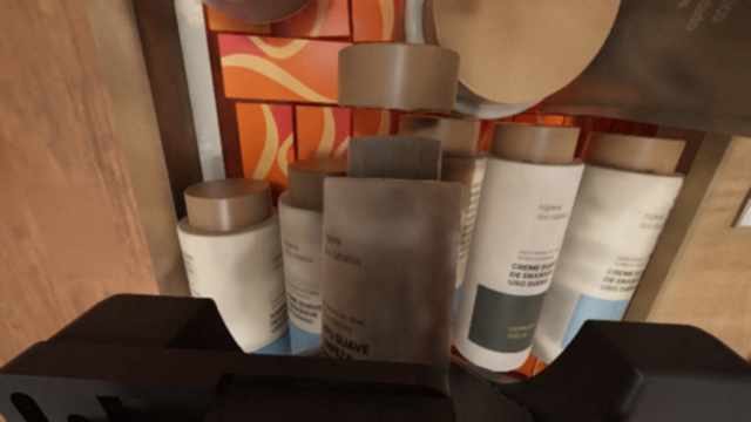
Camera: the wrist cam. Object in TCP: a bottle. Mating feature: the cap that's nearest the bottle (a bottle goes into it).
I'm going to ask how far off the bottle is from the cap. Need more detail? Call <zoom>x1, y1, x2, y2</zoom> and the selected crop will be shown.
<zoom>260, 42, 640, 422</zoom>
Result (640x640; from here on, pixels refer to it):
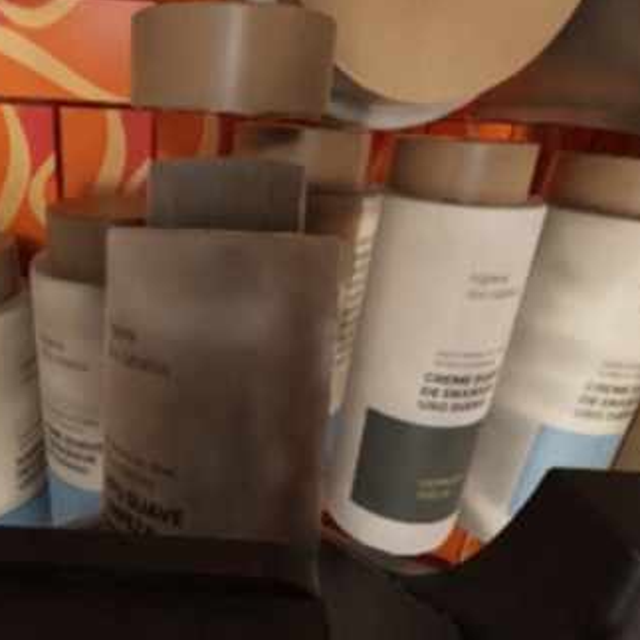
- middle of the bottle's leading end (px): x=226, y=168
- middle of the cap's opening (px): x=227, y=113
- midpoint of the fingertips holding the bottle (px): x=204, y=524
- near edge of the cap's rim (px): x=227, y=112
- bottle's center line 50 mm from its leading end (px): x=217, y=362
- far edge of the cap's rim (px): x=227, y=114
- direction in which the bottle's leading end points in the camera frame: [0.04, -0.99, -0.12]
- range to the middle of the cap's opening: 11.9 cm
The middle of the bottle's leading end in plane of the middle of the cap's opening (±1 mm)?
no
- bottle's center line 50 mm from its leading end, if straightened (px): x=214, y=347
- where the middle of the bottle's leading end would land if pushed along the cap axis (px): x=230, y=113
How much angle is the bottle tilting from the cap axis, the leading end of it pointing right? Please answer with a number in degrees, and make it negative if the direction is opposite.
-1
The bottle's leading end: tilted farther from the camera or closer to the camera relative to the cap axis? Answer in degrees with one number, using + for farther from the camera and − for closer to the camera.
12
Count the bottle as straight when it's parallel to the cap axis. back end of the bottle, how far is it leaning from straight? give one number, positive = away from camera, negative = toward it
-12°
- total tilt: 13°
